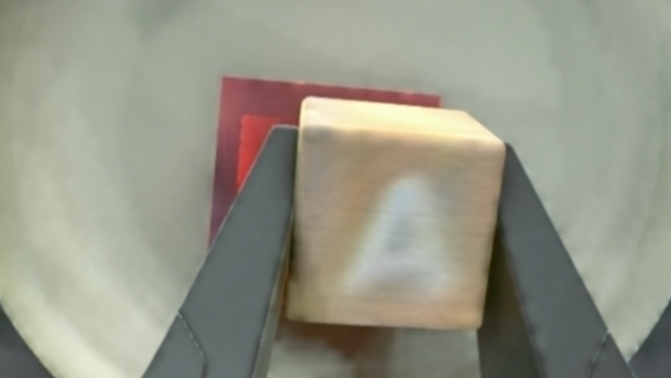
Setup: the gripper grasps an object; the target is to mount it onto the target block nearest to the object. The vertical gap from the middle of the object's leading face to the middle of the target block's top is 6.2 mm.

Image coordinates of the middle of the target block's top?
[316, 202]

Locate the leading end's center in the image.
[378, 183]

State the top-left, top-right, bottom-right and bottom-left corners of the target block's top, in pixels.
[241, 114], [403, 128], [390, 288], [228, 275]

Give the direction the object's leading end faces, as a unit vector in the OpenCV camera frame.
[-0.11, -0.24, 0.97]

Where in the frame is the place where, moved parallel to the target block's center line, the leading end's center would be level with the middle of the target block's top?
[378, 182]

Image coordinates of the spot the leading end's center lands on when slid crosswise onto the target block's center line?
[313, 204]

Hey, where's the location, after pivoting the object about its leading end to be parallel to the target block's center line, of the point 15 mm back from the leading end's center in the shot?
[379, 187]

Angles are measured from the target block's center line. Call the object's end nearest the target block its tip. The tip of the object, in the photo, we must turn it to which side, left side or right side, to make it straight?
right

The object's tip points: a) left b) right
a

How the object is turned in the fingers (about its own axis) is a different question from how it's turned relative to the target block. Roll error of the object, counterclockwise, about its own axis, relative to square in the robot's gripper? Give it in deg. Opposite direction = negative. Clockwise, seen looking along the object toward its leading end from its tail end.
-1

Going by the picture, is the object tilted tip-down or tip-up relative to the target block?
tip-up

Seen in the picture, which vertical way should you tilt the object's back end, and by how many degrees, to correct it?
Up, 12°

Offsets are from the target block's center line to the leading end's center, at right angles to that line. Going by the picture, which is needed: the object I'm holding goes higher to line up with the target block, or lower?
lower

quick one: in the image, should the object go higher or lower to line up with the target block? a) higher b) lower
b
